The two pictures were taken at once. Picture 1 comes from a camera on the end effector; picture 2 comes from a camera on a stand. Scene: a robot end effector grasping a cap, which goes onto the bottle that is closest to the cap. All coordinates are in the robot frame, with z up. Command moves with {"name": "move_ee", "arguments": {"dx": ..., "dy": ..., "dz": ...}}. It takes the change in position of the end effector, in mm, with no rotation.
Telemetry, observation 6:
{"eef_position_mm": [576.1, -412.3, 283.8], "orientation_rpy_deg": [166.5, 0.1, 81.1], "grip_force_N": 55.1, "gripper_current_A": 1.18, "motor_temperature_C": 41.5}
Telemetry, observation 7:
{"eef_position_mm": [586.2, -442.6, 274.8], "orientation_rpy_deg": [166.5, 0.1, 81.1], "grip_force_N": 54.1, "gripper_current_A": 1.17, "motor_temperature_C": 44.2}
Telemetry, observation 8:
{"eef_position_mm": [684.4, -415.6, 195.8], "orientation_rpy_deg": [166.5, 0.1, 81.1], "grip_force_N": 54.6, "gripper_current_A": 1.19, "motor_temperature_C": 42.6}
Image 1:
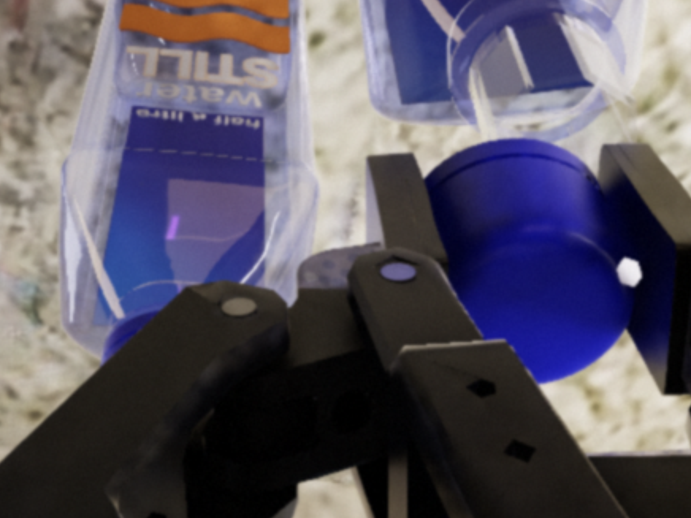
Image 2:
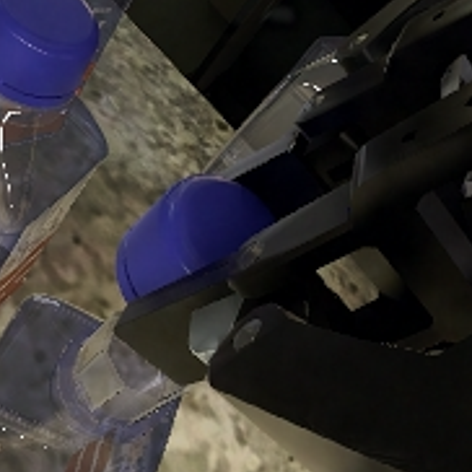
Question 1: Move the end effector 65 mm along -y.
{"name": "move_ee", "arguments": {"dx": 0.0, "dy": -65.0, "dz": 0.0}}

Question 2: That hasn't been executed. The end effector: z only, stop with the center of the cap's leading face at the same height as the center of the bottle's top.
{"name": "move_ee", "arguments": {"dx": 0.0, "dy": 0.0, "dz": -14.1}}

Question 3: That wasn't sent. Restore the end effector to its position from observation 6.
{"name": "move_ee", "arguments": {"dx": -108.3, "dy": 3.3, "dz": 88.0}}
